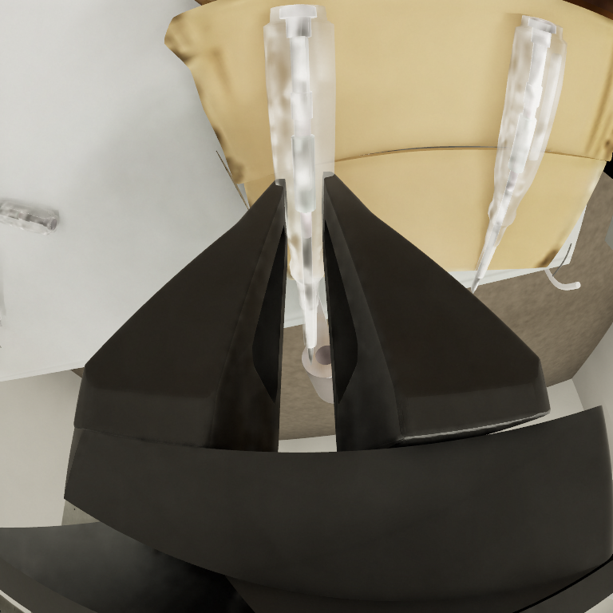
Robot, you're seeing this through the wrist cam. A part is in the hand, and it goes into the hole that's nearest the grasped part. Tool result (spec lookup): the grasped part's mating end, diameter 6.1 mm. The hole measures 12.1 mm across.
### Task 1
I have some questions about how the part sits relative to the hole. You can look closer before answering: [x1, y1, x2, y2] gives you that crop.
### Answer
[260, 310, 360, 410]
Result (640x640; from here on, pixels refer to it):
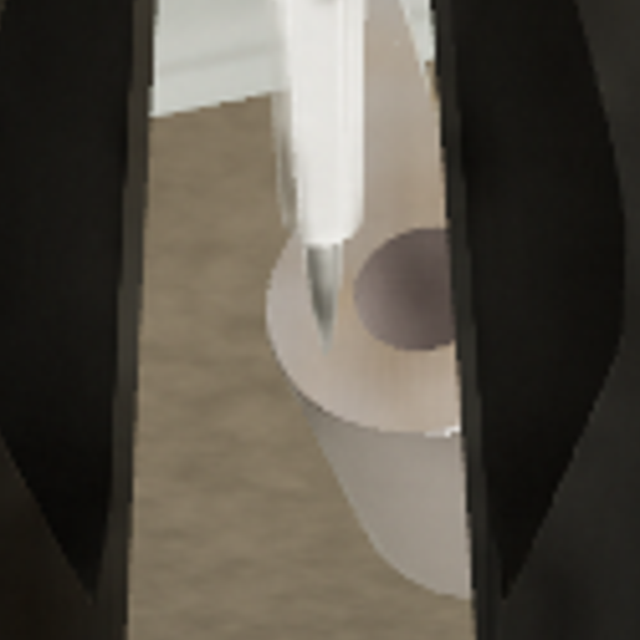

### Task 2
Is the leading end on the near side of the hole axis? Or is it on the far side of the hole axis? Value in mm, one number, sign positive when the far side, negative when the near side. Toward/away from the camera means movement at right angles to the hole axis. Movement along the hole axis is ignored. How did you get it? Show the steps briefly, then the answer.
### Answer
Leading end at (325, 331), hole at (425, 288)
Gap along the axis ≈ 4.5 mm
Pushed straight in, it lands at (338, 358)
Its miss has a component of 32.7 px to the near side
Scale that way ≈ 10.21 px/mm
Offset = 32.7 / 10.21 = 3.2 mm
Answer: -3.2

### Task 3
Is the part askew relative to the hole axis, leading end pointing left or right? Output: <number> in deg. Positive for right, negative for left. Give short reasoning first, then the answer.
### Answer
Leading end at (325, 331)
30 mm back along its center line: (317, 101)
If it were straight, that would be at (224, 112)
The difference has a component of 90.5 px right
At about 14.83 px/mm, that's 90.5 / 14.83 = 6.1 mm
Its rear end leans asin(6.1 / 30) = 12° that way, so its leading end points left
Answer: -12
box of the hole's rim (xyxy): [353, 226, 498, 351]
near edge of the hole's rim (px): (450, 345)
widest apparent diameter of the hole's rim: 148 px
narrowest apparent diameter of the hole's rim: 122 px
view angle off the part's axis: 31°
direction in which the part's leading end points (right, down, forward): [0.03, 0.66, 0.75]
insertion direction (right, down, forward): [0.24, 0.64, 0.73]
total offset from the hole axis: 9.4 mm
